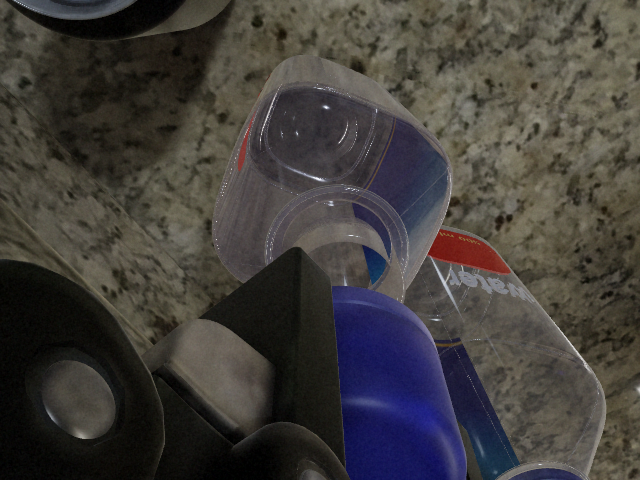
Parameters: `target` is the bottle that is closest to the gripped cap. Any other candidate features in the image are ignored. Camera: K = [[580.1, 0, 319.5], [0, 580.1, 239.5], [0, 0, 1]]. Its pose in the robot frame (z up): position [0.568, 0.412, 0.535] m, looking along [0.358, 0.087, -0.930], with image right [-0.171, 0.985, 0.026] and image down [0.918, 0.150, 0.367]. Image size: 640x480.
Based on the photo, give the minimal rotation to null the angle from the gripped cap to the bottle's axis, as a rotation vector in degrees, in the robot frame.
[-1, -4, 0]
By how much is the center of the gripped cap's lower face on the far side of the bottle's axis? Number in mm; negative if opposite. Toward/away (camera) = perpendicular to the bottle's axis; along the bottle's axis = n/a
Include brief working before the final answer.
Leading end at [338, 371], bottle at [342, 292]
Gap along the axis ≈ 27.3 mm
Pushed straight on, it lands at [330, 291]
Its miss has a component of 2.3 px to the near side
Scale that way ≈ 4.52 px/mm
Offset = 2.3 / 4.52 = 0.5 mm
Final answer: -0.5
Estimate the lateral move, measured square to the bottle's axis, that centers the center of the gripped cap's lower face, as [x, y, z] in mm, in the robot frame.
[-0.1, 2.3, 0.0]
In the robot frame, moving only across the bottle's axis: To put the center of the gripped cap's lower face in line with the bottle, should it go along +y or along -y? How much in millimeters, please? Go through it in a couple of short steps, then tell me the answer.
Move right ≈ 2.2 mm, along [-0.28, 0.96, 0.00]
Move to the far side ≈ 0.5 mm, along [0.96, 0.28, 0.00]
y: 2.2 × 0.96 + 0.5 × 0.28 = 2.3 mm
Final answer: +y, 2.3 mm
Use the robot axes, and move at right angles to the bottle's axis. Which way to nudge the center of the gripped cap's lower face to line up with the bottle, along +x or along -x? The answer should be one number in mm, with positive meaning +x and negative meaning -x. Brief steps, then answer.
Move right ≈ 2.2 mm, along [-0.28, 0.96, 0.00]
Move to the far side ≈ 0.5 mm, along [0.96, 0.28, 0.00]
x: 2.2 × -0.28 + 0.5 × 0.96 = -0.1 mm
Final answer: -0.1
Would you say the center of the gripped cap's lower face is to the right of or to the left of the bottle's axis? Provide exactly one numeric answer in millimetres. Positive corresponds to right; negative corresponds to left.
-2.2
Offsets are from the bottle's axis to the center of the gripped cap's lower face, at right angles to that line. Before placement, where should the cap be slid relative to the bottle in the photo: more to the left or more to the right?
It should be slid more to the right.
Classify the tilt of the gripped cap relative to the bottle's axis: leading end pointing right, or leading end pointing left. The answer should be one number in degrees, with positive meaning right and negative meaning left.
2
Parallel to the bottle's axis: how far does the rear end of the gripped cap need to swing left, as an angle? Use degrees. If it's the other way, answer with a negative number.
-2
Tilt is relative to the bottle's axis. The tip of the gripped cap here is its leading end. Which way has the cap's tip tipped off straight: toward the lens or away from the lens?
Toward the lens, by 3°.
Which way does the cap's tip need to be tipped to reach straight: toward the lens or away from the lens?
Away from the lens, by 3°.
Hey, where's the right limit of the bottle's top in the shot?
[406, 284]
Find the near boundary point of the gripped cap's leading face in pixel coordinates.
[327, 285]
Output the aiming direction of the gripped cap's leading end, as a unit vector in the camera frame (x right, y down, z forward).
[0.00, -0.43, 0.90]
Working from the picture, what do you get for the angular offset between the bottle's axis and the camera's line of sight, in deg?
27°
